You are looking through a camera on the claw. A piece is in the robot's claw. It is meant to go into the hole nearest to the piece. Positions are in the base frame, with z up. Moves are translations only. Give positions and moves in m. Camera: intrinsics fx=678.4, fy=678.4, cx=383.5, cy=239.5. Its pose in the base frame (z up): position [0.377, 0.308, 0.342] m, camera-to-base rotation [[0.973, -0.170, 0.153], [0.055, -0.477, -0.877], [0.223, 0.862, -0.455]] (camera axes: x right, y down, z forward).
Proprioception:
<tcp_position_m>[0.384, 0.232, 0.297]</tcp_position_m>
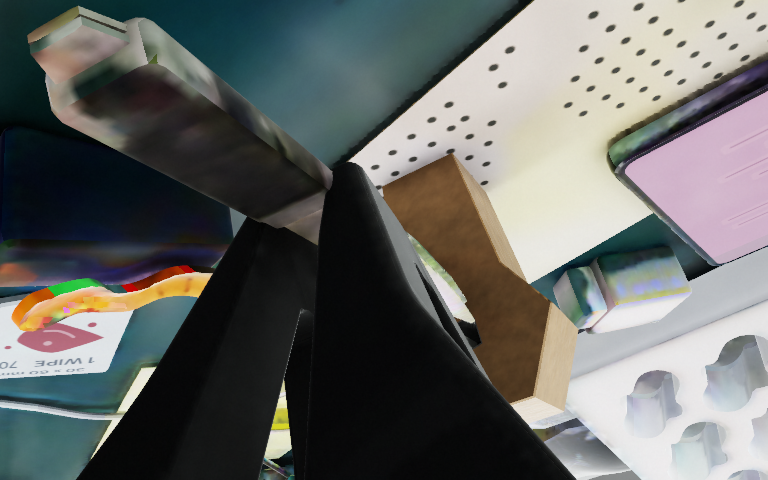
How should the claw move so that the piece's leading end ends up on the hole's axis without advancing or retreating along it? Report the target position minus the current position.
[-0.004, -0.003, 0.003]
